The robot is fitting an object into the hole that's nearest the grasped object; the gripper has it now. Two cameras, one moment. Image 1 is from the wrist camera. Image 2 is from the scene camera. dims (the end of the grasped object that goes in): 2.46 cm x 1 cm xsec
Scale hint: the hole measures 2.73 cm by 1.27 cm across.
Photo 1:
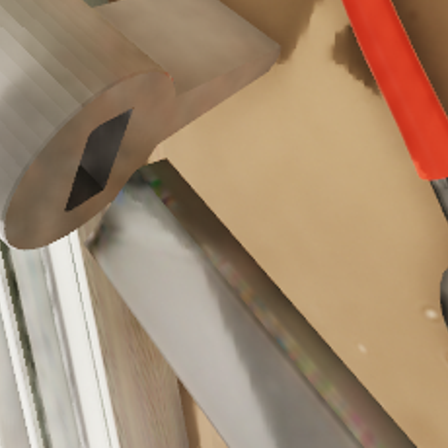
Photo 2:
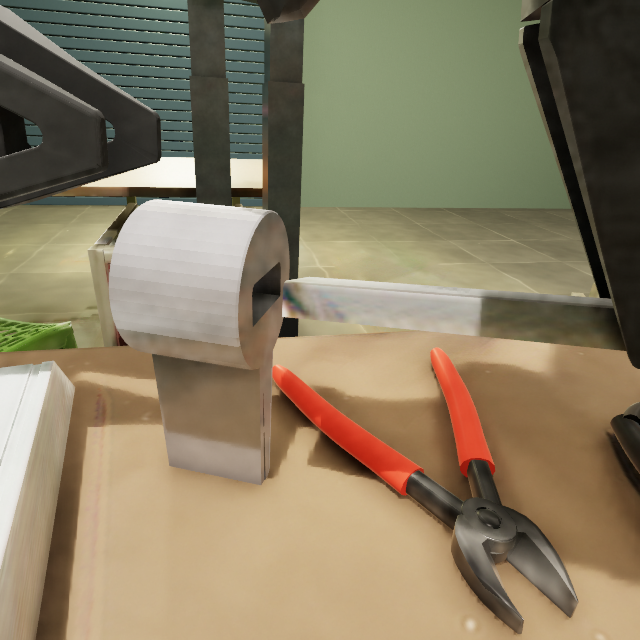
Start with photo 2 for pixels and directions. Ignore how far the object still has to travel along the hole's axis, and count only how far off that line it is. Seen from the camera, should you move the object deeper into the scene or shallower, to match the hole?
Deeper

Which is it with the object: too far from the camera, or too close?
Too close to the camera, 2.2 mm.

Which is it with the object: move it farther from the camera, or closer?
Move it farther from the camera, 2.2 mm.

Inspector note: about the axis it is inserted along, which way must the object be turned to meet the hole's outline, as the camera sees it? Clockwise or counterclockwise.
counterclockwise

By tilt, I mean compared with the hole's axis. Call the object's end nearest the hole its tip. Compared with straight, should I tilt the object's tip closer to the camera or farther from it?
Closer to the camera.

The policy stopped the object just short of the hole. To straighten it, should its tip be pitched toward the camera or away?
Its tip should be pitched toward the camera.

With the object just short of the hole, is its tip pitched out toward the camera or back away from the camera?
Back away from the camera

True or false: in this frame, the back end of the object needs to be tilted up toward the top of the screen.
False
